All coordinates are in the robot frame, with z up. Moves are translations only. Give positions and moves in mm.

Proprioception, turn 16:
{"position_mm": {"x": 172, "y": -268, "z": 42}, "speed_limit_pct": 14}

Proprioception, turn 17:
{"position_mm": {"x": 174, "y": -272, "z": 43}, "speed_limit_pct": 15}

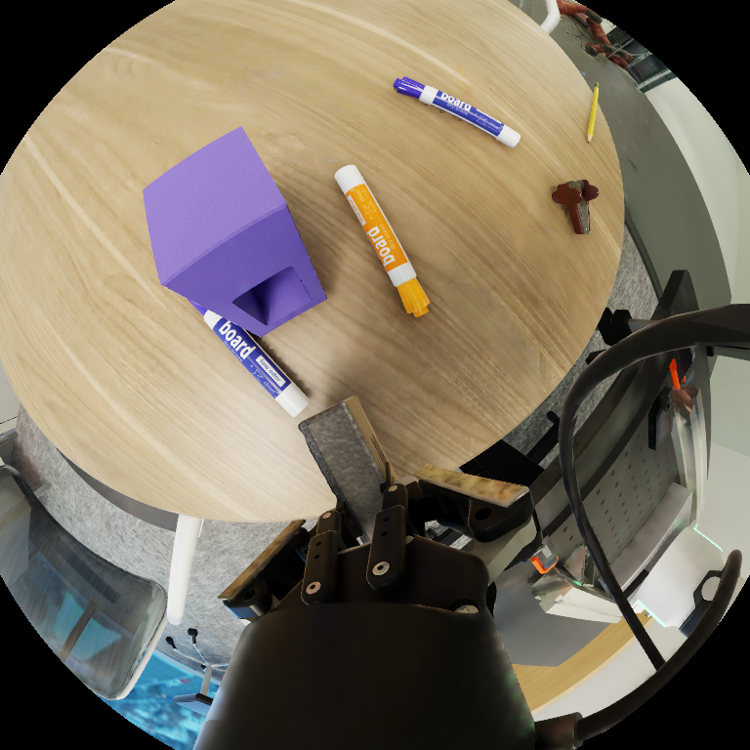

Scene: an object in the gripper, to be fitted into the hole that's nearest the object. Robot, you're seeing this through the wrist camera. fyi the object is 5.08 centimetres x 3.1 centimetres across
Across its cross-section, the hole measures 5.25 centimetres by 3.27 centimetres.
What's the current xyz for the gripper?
{"x": 174, "y": -272, "z": 43}
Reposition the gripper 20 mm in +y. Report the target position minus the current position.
{"x": 0, "y": 20, "z": 0}
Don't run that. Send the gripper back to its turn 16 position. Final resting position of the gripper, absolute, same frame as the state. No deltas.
{"x": 172, "y": -268, "z": 42}
